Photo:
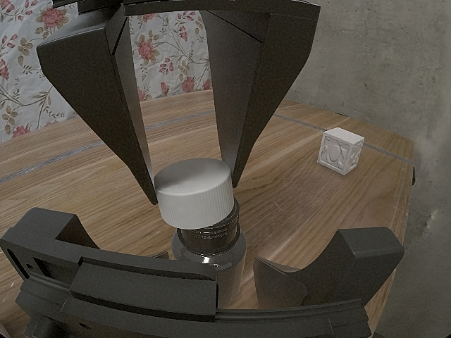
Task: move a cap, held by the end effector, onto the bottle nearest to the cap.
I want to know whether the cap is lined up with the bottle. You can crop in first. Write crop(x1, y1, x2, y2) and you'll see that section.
crop(130, 140, 270, 280)
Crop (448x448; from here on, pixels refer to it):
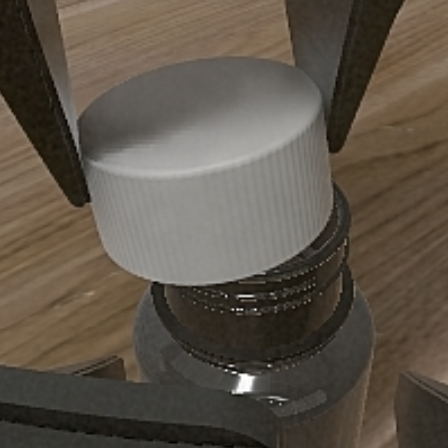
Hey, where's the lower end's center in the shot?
[215, 209]
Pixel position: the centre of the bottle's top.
[252, 207]
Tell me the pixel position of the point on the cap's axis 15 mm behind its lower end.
[199, 126]
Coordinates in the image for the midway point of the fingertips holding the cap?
[194, 151]
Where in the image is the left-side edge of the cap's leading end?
[101, 223]
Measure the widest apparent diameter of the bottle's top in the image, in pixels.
198 px
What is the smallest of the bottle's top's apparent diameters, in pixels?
123 px
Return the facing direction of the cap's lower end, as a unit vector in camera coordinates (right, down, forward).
[0.10, 0.90, 0.43]
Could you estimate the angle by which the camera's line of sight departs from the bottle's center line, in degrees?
52 degrees
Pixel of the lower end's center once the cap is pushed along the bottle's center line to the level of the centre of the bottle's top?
[216, 227]
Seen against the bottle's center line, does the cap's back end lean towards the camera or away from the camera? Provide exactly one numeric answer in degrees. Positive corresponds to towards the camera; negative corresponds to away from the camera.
-4
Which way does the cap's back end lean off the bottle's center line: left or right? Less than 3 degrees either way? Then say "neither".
left
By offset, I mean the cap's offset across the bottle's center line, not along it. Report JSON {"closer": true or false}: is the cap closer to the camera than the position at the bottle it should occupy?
{"closer": true}
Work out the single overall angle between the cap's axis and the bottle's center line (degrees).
9 degrees
